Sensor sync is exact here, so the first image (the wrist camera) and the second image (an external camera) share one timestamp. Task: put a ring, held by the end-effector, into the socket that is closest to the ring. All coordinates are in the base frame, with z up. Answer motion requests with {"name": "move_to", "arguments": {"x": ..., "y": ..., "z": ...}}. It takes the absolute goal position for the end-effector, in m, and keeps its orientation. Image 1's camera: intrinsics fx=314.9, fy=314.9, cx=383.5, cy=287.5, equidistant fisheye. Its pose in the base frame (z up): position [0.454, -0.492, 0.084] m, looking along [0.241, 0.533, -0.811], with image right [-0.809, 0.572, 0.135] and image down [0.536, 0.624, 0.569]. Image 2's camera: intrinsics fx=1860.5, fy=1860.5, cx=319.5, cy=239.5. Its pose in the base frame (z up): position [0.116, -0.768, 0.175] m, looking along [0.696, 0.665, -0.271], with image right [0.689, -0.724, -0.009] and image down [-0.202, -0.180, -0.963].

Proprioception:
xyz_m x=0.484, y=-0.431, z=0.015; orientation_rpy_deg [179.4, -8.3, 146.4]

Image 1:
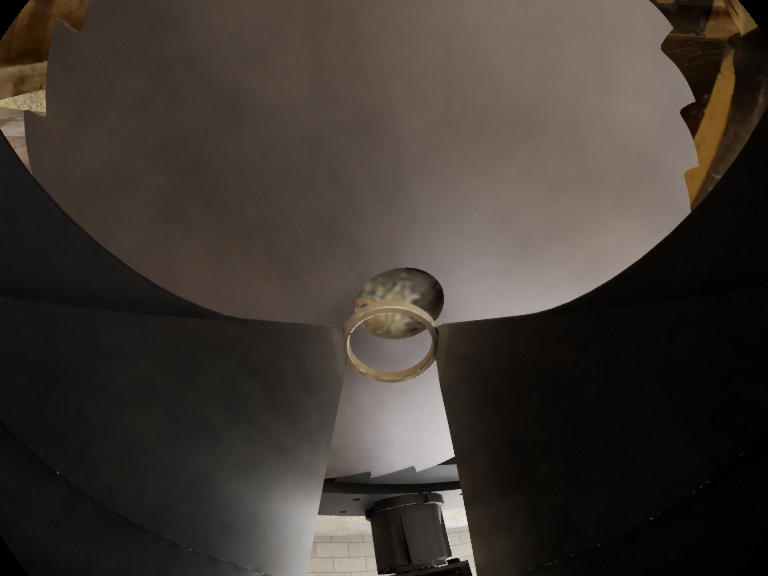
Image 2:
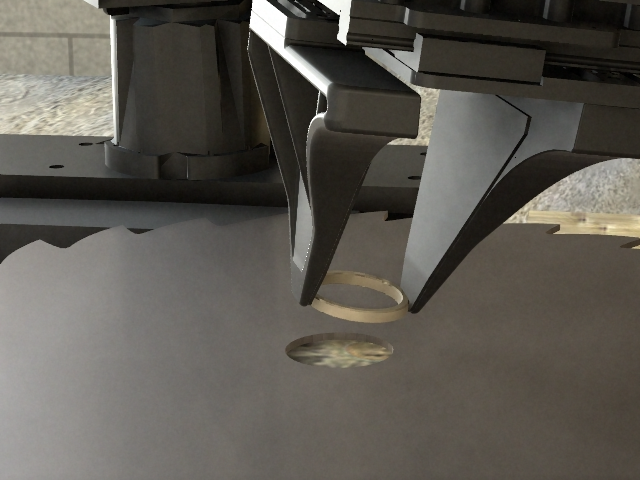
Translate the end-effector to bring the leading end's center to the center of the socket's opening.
{"name": "move_to", "arguments": {"x": 0.478, "y": -0.431, "z": 0.002}}
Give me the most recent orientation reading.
[179.4, -8.3, 146.4]
